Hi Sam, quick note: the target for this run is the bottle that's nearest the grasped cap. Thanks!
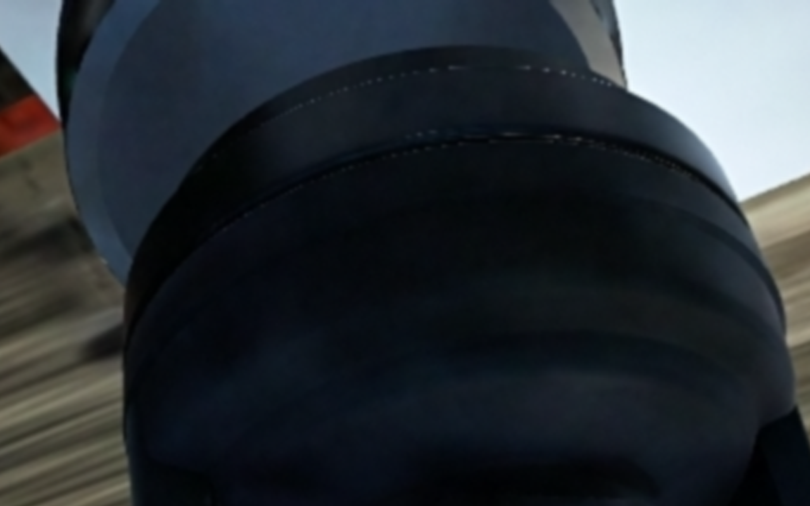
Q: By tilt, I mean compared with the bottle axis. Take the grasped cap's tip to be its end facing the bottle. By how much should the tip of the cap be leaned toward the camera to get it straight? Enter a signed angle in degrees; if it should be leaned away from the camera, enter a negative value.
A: -10°

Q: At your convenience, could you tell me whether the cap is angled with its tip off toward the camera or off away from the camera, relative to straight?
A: Toward

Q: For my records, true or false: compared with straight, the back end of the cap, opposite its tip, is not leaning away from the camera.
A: False

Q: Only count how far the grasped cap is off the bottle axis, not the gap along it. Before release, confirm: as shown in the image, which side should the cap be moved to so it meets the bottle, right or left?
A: Left

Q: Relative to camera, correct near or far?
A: Near

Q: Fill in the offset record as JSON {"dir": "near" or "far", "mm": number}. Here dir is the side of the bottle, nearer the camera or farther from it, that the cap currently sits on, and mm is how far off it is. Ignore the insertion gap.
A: {"dir": "far", "mm": 5}
